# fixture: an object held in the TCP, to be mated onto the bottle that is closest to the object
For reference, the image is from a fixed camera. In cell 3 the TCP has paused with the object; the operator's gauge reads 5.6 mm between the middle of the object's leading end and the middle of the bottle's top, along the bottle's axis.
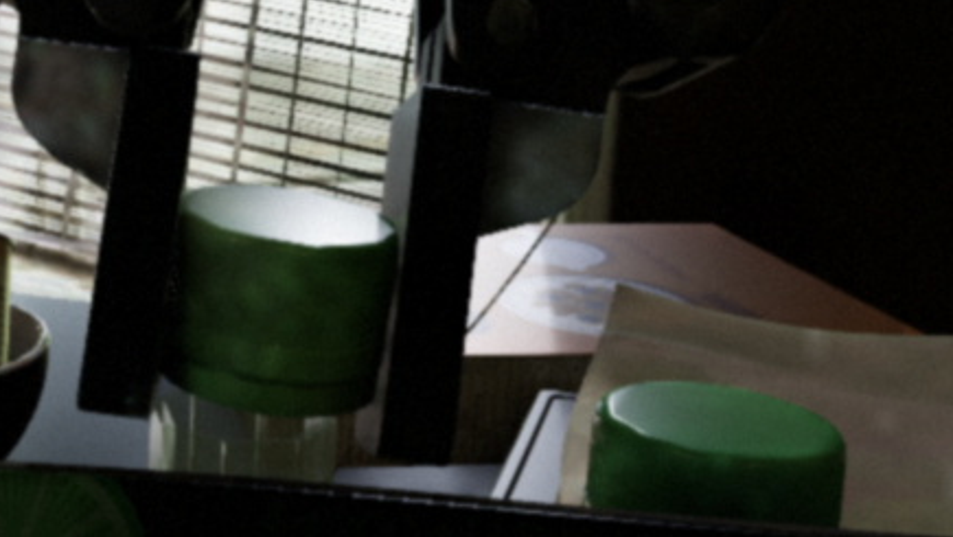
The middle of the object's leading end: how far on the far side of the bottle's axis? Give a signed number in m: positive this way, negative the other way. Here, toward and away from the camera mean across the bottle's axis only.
-0.0023
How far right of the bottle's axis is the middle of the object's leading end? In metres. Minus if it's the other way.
0.0022
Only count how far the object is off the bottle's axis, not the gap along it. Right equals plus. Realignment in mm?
-2.2 mm
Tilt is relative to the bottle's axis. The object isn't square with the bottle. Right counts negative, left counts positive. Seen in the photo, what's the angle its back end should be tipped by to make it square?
5°
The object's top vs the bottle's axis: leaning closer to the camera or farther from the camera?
Closer
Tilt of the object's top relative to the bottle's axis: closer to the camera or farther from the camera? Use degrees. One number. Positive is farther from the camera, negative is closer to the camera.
-2
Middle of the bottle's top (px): (242, 410)
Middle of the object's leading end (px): (265, 370)
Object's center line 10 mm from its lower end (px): (277, 282)
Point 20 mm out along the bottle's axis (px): (250, 234)
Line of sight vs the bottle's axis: 69°
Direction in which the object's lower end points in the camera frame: [-0.12, 0.97, 0.22]
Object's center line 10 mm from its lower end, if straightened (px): (269, 280)
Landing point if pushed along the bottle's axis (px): (262, 419)
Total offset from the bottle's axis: 0.0032 m
